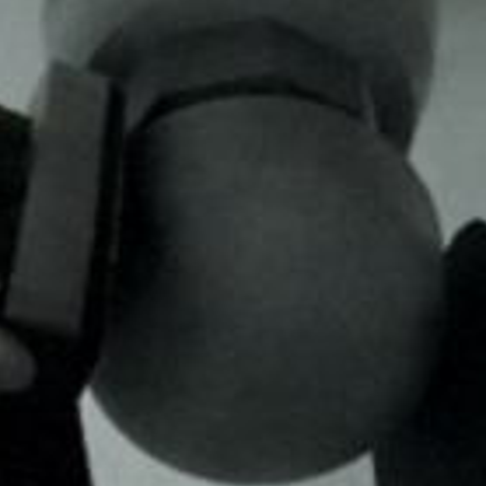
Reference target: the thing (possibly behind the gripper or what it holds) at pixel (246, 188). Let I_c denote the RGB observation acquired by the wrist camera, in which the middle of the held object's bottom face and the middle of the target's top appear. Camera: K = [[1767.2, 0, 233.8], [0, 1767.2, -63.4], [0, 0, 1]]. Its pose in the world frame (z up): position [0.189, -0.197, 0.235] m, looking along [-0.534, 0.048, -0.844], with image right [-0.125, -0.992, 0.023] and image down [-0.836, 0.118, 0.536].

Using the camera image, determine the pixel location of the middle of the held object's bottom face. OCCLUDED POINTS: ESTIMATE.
(254, 266)
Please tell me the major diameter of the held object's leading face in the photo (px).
379
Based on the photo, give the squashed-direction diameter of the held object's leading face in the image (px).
328
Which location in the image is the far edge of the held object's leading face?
(262, 426)
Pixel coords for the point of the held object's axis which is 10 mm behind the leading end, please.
(260, 335)
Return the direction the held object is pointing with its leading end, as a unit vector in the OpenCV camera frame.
[-0.04, -0.35, 0.94]
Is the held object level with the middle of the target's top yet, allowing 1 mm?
No
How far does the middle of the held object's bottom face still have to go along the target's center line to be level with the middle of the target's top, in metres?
0.0095 m
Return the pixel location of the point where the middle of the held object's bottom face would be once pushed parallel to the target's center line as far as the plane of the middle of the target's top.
(250, 190)
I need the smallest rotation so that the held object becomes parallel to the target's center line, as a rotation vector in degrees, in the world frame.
[-2, -12, 0]
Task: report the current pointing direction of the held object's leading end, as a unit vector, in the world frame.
[-0.20, 0.04, -0.98]
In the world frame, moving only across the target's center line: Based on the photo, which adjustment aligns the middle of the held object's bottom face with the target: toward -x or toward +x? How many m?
0.0003 m +x
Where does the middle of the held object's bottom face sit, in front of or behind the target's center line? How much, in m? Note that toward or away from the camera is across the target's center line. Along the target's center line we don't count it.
0.0003 m behind
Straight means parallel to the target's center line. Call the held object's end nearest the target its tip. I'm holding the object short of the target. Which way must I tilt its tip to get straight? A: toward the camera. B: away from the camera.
A
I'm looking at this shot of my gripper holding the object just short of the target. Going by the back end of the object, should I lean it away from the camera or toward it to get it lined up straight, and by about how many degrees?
Away from the camera, 12°
